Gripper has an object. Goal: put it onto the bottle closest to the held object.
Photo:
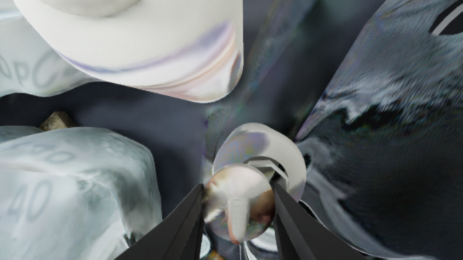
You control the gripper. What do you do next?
Shift the object 14 mm right. Then slide it straight on.
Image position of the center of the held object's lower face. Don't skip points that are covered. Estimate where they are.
(238, 195)
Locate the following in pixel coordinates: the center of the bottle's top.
(262, 190)
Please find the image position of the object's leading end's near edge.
(235, 162)
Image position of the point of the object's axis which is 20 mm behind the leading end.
(237, 212)
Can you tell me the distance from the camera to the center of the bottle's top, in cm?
12.2 cm
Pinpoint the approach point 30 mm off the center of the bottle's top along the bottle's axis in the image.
(269, 217)
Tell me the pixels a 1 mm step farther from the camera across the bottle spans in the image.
1.7
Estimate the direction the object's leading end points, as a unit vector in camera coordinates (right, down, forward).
[0.04, -0.05, 1.00]
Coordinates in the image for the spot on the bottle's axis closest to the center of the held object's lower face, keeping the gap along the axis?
(262, 192)
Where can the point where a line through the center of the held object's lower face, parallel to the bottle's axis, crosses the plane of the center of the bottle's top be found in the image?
(238, 193)
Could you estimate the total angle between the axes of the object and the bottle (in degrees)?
2
